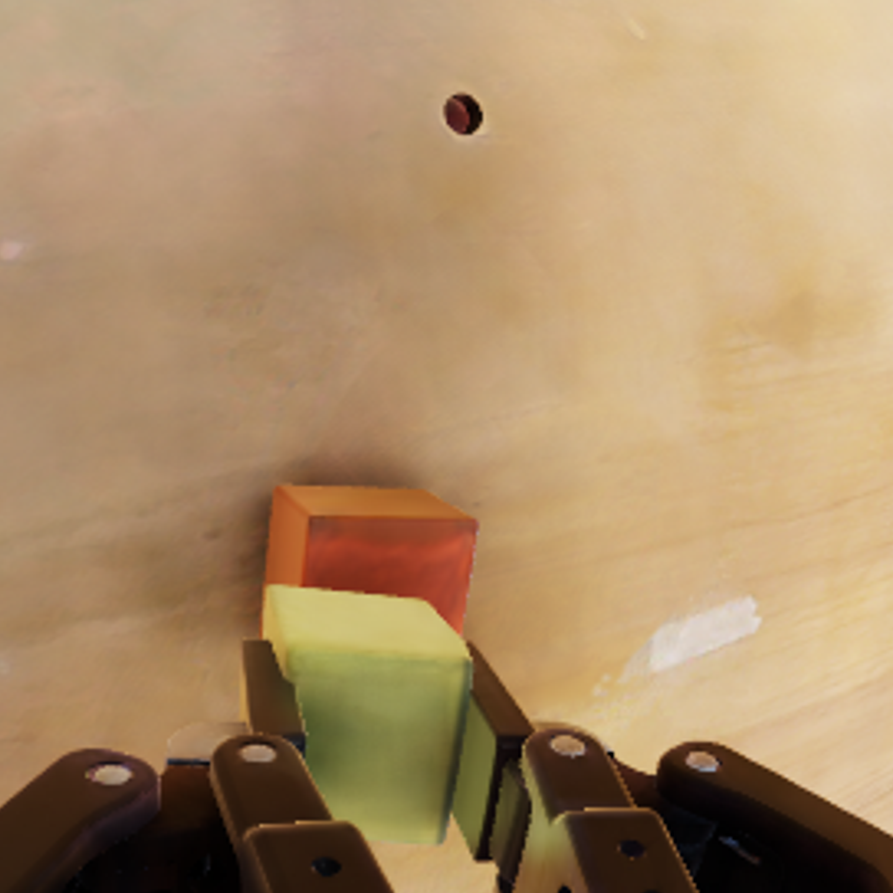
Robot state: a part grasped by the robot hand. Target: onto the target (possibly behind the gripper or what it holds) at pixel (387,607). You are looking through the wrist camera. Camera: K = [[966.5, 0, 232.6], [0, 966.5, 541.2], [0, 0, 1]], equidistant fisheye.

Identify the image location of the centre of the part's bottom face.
(340, 674)
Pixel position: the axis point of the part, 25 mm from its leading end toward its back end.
(349, 740)
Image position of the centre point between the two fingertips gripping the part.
(352, 688)
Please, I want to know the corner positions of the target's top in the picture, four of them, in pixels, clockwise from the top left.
(307, 515), (482, 519), (456, 688), (289, 695)
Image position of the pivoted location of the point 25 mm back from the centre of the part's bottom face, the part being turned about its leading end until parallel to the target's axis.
(390, 735)
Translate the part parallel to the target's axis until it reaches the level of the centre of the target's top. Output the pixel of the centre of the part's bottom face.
(313, 642)
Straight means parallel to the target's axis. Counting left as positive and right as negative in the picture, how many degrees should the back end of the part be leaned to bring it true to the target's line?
-15°
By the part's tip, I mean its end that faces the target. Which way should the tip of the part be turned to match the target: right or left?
Left
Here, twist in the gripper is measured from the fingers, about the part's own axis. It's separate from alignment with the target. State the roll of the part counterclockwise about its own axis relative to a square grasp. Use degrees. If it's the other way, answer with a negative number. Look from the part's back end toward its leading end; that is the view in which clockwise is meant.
0
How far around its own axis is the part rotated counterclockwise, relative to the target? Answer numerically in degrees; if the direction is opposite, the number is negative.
+2
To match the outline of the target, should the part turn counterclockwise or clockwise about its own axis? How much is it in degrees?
clockwise, 2°
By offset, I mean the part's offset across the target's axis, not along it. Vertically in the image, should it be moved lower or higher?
Higher
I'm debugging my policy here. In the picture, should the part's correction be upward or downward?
Upward
